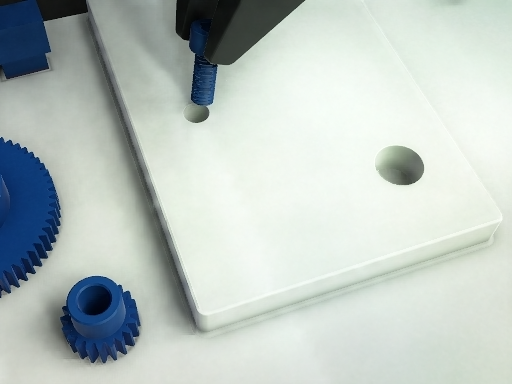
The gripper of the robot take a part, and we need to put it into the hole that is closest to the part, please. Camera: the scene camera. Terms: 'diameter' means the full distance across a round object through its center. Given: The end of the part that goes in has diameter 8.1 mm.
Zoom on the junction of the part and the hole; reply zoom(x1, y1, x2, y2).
zoom(140, 40, 240, 140)
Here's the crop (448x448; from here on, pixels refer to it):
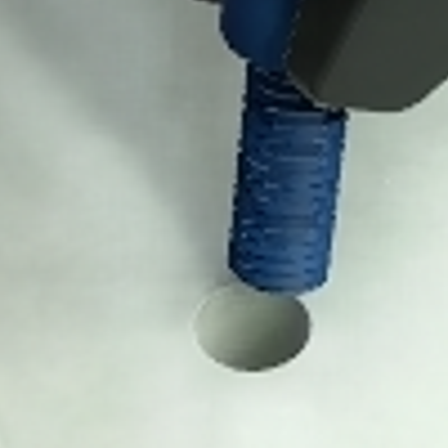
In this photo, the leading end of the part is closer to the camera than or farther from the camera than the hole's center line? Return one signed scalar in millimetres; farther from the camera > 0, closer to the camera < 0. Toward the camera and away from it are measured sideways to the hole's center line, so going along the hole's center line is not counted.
4
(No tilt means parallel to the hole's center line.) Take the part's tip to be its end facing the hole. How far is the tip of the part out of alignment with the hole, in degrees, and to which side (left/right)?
7 degrees, left
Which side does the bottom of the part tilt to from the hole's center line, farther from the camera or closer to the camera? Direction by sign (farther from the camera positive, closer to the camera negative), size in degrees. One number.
-16
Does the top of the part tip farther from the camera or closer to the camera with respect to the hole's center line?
farther
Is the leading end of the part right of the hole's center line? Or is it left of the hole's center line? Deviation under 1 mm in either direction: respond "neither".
right
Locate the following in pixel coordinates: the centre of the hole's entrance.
(252, 325)
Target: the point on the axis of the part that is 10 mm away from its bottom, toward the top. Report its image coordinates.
(290, 159)
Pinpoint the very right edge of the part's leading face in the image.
(329, 273)
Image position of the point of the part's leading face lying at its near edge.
(280, 298)
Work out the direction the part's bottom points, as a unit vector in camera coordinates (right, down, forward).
[-0.14, 0.77, 0.62]
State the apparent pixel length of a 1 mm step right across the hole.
12.7
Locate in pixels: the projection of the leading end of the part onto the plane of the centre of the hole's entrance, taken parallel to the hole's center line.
(278, 290)
